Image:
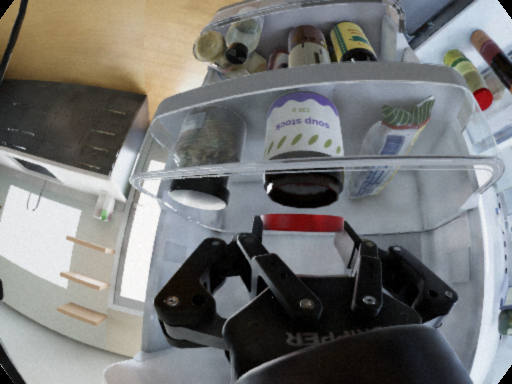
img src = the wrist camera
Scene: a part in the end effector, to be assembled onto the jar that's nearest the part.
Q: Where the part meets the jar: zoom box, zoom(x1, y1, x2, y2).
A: zoom(250, 120, 400, 270)
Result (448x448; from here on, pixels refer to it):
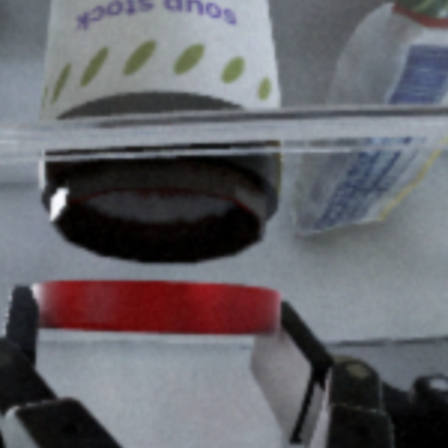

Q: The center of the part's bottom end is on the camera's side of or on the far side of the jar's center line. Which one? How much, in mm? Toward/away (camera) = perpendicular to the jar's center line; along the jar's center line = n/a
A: Hard to tell from this view: probably between 3.0 mm to the camera's side and 7.0 mm to the far side. I'd look again from closer, or from another side.

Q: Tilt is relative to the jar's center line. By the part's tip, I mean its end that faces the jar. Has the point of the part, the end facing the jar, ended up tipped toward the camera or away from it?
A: Toward the camera
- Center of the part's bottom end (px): (156, 290)
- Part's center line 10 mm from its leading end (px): (154, 329)
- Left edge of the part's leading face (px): (33, 286)
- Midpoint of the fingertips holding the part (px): (147, 319)
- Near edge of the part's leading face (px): (157, 280)
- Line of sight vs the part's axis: 86.1°
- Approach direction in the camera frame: [0.12, -0.93, 0.36]
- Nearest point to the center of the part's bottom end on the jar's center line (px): (155, 290)
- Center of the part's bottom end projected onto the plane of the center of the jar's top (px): (159, 233)
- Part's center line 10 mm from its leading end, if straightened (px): (154, 329)
